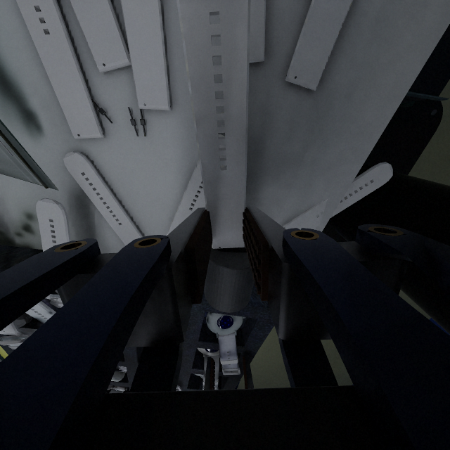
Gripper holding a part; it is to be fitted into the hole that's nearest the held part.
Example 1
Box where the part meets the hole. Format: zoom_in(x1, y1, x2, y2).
zoom_in(120, 80, 320, 280)
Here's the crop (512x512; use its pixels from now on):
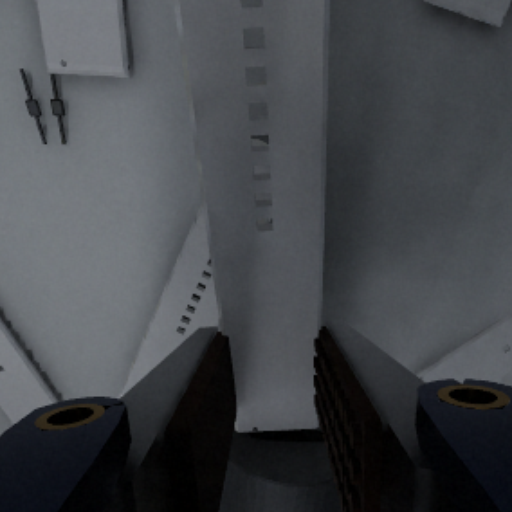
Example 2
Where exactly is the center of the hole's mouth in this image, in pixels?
(289, 435)
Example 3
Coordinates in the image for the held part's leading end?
(276, 427)
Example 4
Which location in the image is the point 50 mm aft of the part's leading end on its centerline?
(266, 248)
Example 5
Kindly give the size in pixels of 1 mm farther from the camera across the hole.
2.3
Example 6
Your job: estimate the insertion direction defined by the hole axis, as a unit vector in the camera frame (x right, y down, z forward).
[-0.09, 0.87, 0.49]
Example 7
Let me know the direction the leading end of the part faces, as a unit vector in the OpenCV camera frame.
[0.05, 0.76, 0.65]
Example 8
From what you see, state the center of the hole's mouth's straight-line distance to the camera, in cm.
11.8 cm
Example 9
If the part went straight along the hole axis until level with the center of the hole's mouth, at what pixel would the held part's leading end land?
(275, 436)
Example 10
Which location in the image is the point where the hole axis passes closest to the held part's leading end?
(290, 426)
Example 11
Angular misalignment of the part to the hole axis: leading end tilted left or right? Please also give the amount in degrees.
right, 7°
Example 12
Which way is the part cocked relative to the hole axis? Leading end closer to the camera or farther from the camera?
farther
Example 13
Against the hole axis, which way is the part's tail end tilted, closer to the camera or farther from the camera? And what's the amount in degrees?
closer, 12°
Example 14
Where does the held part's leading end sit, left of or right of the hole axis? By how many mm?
left, 4 mm
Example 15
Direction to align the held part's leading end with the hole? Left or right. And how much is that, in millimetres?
right, 4 mm
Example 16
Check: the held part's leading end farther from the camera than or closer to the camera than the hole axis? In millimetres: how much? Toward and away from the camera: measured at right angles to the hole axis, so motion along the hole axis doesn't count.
closer, 1 mm
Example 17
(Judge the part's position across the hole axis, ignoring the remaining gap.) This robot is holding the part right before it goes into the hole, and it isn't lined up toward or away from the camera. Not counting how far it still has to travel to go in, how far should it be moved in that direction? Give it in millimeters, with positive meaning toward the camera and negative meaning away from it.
-1 mm
